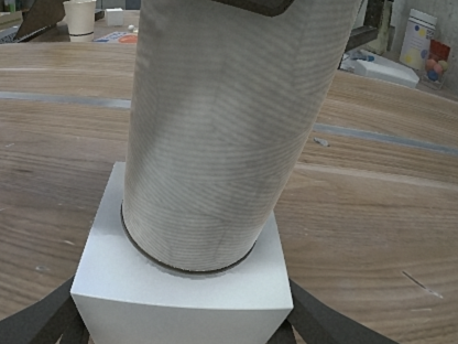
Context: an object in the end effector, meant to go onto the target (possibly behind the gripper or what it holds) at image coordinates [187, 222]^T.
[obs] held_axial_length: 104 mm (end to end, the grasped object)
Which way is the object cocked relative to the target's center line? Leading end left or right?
left
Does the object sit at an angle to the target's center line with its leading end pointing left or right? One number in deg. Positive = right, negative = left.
-7
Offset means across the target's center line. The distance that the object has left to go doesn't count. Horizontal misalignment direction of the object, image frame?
right
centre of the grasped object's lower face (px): (191, 215)
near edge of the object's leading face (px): (184, 274)
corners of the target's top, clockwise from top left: (114, 160), (264, 171), (295, 308), (68, 292)
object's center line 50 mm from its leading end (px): (229, 78)
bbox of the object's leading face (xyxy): [120, 169, 257, 275]
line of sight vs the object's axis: 44°
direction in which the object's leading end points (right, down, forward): [-0.15, 0.80, 0.59]
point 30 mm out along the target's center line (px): (194, 151)
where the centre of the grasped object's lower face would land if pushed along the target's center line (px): (190, 221)
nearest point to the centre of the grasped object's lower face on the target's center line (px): (188, 215)
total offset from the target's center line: 1.1 mm
